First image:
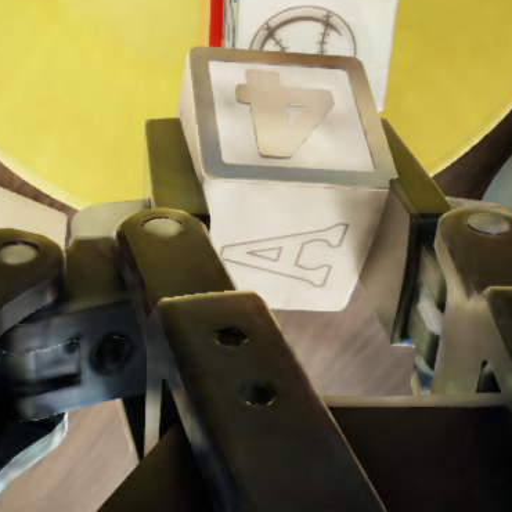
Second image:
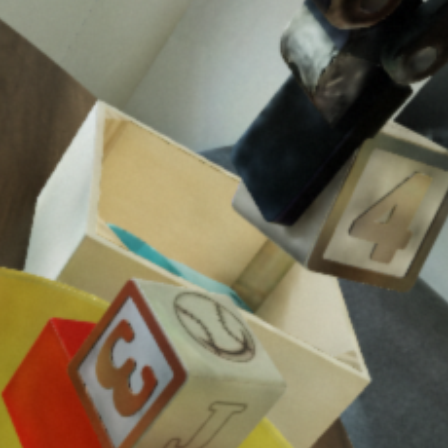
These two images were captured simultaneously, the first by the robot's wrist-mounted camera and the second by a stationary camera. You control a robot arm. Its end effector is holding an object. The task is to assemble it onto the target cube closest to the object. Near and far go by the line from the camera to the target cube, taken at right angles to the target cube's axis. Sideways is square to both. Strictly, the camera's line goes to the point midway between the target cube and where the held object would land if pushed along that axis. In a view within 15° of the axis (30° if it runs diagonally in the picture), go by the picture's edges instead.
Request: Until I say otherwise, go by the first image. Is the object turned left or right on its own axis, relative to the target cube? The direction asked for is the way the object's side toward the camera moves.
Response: Right
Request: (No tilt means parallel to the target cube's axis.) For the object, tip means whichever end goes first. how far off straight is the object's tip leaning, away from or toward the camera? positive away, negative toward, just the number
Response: -14°
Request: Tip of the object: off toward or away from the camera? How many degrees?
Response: Toward, 14°
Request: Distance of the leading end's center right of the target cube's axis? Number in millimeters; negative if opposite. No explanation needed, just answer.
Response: -14
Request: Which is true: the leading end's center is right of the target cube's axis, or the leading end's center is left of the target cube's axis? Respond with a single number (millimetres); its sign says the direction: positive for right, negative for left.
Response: -14
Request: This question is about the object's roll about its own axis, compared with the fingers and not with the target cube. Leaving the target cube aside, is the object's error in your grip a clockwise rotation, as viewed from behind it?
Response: Yes
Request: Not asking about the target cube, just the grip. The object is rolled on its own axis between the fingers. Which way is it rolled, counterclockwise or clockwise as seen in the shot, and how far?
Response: Clockwise, 5°
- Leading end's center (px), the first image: (256, 117)
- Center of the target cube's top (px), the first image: (314, 49)
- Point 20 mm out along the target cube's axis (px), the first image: (332, 94)
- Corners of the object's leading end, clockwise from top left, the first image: (187, 43), (362, 54), (316, 181), (162, 174)
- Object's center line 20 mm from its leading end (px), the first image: (272, 200)
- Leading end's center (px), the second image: (315, 250)
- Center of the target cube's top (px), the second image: (210, 330)
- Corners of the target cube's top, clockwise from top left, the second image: (130, 273), (229, 292), (292, 387), (188, 375)
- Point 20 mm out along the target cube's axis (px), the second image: (264, 263)
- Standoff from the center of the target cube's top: 25 mm
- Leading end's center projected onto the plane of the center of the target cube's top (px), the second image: (250, 330)
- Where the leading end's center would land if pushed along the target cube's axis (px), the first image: (243, 59)
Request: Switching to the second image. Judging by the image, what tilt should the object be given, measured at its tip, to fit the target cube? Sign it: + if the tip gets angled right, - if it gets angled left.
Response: -13°
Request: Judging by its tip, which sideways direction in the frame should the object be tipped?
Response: Left
